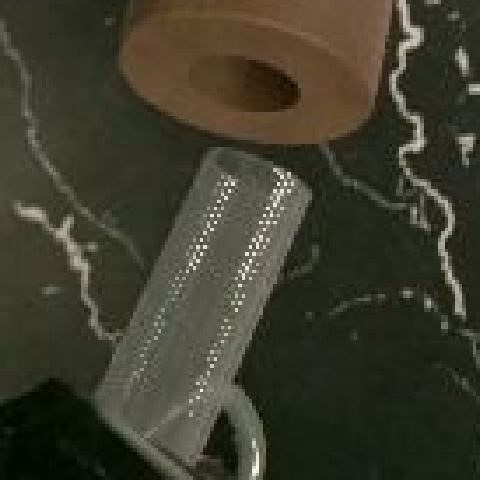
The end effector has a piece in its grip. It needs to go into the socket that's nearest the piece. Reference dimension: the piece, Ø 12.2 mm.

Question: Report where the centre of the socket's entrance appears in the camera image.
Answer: (244, 84)

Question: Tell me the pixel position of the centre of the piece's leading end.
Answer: (258, 175)

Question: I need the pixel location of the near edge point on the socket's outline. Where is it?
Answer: (249, 58)

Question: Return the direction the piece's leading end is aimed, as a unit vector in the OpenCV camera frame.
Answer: [0.37, -0.85, 0.37]

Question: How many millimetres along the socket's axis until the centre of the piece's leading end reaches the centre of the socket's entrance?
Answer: 11.4 mm

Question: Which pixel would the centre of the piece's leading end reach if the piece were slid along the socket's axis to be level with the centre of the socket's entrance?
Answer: (279, 83)

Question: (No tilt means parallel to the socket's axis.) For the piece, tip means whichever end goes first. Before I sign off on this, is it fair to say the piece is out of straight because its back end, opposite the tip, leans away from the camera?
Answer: Yes

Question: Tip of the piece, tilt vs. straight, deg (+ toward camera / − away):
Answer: 7°

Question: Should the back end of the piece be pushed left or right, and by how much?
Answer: Right, 11°

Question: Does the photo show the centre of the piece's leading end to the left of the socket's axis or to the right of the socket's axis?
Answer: Right

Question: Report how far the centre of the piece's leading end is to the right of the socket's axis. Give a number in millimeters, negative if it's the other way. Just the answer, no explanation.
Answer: 3.9
